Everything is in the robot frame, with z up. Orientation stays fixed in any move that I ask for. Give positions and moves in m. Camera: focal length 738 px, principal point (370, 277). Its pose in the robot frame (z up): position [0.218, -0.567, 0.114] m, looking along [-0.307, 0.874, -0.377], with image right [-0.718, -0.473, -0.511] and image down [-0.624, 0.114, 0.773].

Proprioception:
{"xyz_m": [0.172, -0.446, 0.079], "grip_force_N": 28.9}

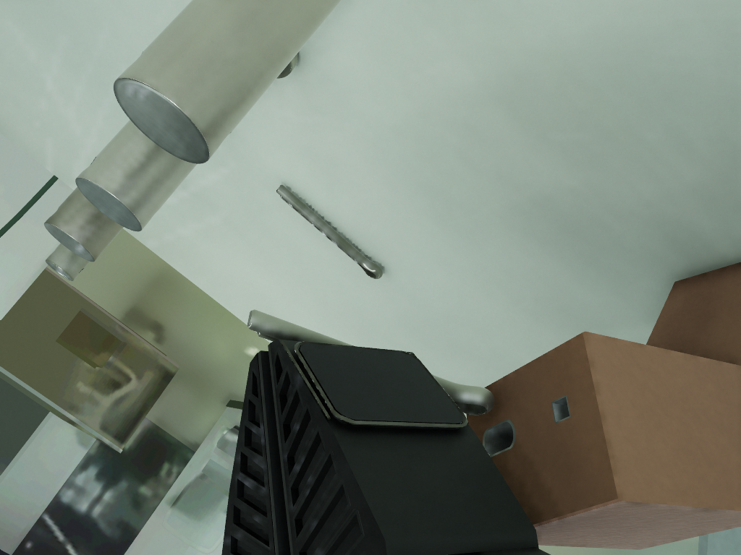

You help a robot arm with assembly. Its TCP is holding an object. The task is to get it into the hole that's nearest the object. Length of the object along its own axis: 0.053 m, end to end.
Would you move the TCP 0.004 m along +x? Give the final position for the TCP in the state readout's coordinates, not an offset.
[0.176, -0.446, 0.079]
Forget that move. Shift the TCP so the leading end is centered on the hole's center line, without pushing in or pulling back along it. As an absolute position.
[0.169, -0.447, 0.084]
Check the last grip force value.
28.9 N
